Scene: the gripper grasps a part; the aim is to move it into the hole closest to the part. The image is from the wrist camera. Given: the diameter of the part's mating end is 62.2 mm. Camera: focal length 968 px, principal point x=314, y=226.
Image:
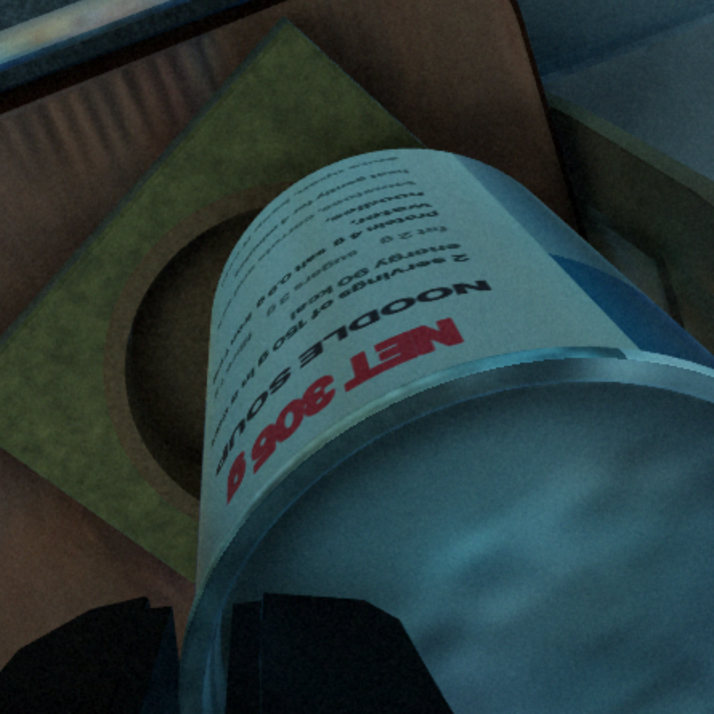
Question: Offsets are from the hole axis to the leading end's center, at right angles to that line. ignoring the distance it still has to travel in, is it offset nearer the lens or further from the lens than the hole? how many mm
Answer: nearer the lens, 7.4 mm
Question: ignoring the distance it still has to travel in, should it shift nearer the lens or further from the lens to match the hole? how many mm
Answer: further from the lens, 7.4 mm
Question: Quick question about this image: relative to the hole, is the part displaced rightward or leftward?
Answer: It's displaced rightward.
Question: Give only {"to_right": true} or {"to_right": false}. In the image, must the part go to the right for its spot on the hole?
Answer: {"to_right": false}
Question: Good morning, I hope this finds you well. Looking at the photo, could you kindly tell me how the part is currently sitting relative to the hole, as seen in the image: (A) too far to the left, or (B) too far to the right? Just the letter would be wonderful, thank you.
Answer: B
